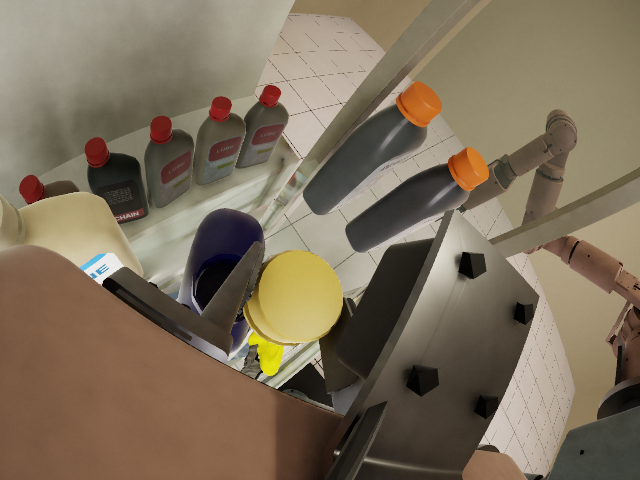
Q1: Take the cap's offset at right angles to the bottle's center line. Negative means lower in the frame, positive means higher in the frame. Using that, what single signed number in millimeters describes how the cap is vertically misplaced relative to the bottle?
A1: -7.2 mm

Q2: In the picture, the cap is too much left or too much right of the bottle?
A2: Too much right

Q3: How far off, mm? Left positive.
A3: -28.7 mm

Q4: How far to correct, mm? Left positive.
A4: 28.7 mm
